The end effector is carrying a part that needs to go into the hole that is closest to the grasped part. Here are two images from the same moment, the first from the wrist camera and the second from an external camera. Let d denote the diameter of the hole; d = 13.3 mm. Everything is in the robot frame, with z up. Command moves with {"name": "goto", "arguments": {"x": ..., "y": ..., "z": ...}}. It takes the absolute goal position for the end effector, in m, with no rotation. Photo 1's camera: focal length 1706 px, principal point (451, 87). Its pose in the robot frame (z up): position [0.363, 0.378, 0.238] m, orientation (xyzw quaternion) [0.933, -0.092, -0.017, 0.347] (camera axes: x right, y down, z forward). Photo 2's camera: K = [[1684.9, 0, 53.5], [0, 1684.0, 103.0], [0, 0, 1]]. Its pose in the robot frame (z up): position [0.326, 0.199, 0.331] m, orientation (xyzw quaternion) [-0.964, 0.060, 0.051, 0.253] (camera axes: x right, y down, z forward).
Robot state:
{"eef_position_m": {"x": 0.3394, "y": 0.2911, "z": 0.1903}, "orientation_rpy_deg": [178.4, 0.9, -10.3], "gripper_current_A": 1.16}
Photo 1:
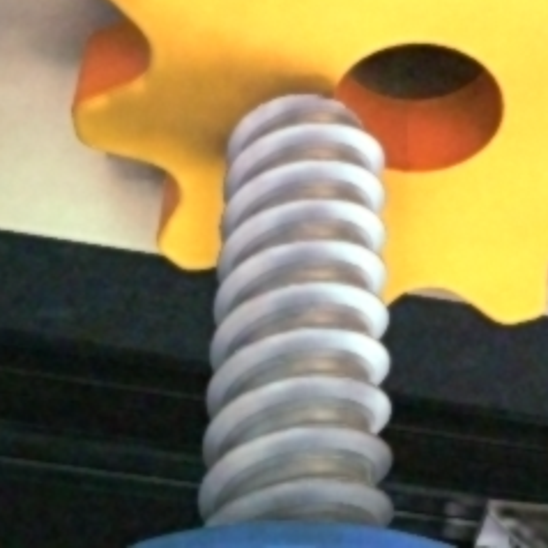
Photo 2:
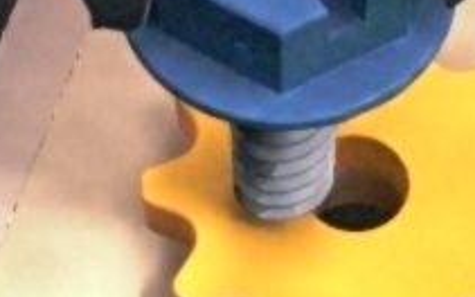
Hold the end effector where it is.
{"name": "goto", "arguments": {"x": 0.3394, "y": 0.2911, "z": 0.1903}}
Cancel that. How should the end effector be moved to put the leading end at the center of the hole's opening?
{"name": "goto", "arguments": {"x": 0.3489, "y": 0.2910, "z": 0.1885}}
